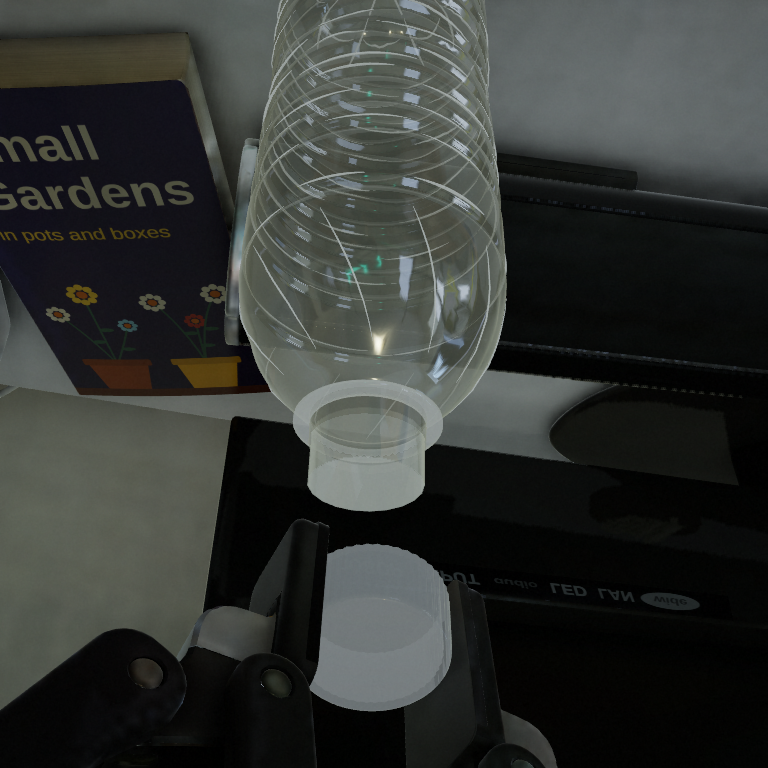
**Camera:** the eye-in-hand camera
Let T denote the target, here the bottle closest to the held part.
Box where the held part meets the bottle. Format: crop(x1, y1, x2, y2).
crop(190, 398, 560, 768)
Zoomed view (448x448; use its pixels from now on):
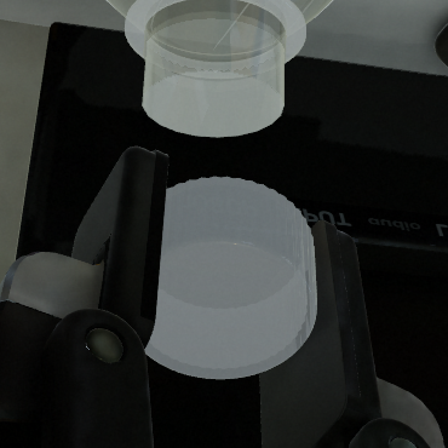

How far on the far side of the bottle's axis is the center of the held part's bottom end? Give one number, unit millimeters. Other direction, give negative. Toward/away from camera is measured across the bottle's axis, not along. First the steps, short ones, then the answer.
Leading end at x=220, y=249, bottle at x=213, y=106
Gap along the axis ≈ 24.7 mm
Pushed straight on, it lands at x=224, y=108
Its miss has a component of 1.7 px further from the camera
Scale that way ≈ 2.78 px/mm
Offset = 1.7 / 2.78 = 0.6 mm
So: 0.6

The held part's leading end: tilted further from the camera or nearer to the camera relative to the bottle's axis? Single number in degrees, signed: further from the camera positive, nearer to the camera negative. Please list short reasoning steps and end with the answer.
If it were straight, the held part would be seen about 70° from end-on
It's seen about 43° from end-on
Its tail end leans 70 - 43 = 27° nearer to the camera, so its leading end points further from the camera
So: 27
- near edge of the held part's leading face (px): x=223, y=175
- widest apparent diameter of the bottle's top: 142 px
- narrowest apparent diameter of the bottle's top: 67 px
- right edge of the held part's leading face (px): x=314, y=251
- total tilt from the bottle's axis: 27°
